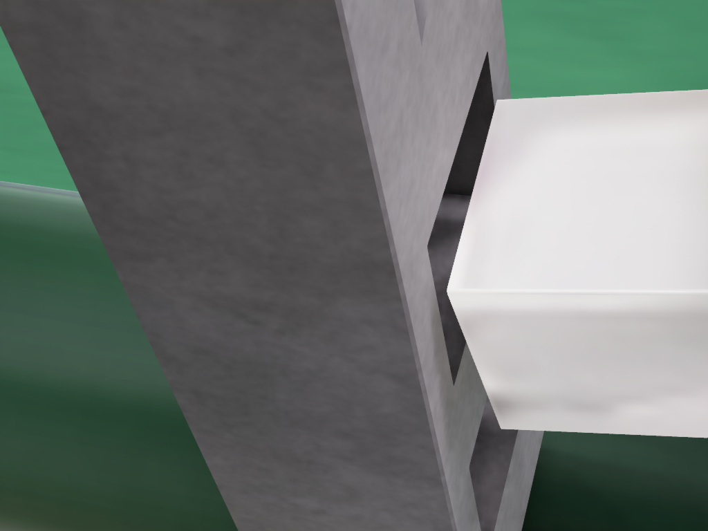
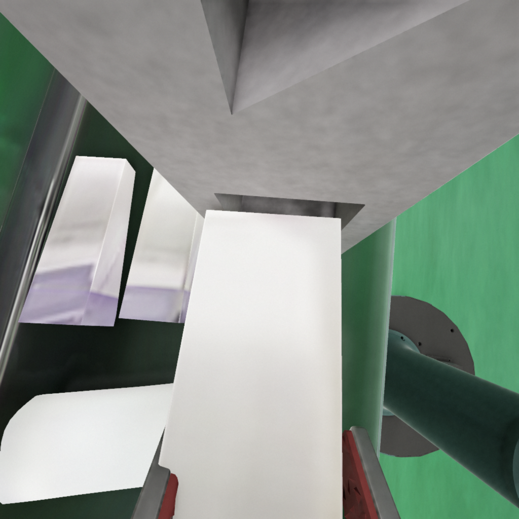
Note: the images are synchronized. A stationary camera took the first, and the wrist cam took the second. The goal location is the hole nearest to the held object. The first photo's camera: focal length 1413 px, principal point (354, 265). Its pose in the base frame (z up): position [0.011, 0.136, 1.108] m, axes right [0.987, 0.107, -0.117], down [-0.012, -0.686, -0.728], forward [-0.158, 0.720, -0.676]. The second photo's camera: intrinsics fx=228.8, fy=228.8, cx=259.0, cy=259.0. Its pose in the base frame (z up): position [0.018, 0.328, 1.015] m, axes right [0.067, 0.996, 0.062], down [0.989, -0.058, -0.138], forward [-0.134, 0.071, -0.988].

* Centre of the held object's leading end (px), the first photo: (499, 264)
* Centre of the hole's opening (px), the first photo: (470, 220)
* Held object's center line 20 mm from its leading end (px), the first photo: (598, 264)
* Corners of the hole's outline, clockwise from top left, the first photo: (487, 49), (505, 199), (453, 387), (427, 246)
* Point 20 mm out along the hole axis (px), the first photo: (570, 231)
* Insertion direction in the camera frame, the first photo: [-0.95, -0.12, 0.29]
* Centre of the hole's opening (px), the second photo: (285, 220)
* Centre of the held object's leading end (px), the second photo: (272, 237)
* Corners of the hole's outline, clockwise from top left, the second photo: (213, 192), (366, 204), (333, 238), (237, 230)
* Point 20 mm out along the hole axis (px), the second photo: (280, 266)
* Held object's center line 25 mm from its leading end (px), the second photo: (267, 292)
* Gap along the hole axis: 6 mm
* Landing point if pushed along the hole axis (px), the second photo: (273, 224)
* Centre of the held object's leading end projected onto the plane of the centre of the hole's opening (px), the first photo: (467, 261)
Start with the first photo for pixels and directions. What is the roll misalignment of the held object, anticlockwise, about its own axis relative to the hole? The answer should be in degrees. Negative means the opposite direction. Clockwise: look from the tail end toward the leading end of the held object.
-1
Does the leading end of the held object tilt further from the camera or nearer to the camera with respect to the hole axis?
Further
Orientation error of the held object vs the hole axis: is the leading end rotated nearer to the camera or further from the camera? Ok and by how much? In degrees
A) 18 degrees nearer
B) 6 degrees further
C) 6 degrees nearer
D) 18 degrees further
B
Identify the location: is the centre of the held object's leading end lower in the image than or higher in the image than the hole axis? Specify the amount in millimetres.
Lower, 8 mm
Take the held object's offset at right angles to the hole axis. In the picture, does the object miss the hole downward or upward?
It misses downward in the picture.
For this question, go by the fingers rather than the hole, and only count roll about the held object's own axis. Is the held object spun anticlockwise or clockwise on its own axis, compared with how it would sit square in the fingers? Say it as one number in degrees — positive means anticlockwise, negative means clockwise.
7
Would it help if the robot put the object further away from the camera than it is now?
No
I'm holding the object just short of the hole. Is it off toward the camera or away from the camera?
It's off away from the camera.
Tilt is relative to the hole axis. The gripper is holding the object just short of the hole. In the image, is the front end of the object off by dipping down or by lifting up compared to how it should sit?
down
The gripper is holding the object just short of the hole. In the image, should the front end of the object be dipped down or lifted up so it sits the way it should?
up
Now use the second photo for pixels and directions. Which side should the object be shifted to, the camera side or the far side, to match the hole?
The camera side, 7 mm.
